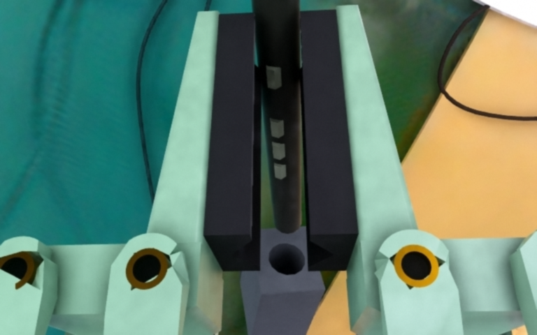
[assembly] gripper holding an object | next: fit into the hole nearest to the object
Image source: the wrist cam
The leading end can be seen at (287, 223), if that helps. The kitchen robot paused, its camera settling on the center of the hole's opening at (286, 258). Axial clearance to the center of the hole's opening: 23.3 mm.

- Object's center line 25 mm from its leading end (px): (285, 184)
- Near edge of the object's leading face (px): (284, 235)
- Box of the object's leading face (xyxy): [274, 211, 301, 235]
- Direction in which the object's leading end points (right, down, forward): [0.06, 0.62, 0.79]
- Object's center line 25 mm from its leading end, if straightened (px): (299, 177)
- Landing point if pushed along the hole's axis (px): (278, 258)
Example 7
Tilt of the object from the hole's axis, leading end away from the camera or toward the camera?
Away
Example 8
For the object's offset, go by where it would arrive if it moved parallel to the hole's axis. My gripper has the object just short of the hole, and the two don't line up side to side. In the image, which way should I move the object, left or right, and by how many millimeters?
Right, 3.4 mm
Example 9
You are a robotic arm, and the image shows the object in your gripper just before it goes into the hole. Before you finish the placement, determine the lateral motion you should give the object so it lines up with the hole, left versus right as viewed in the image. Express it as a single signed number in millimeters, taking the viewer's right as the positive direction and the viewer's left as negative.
+3.4 mm
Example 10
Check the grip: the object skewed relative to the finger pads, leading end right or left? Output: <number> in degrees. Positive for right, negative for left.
0
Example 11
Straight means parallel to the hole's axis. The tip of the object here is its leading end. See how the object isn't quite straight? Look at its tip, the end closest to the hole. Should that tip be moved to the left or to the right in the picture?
Left
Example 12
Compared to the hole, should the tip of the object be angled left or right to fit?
Left.
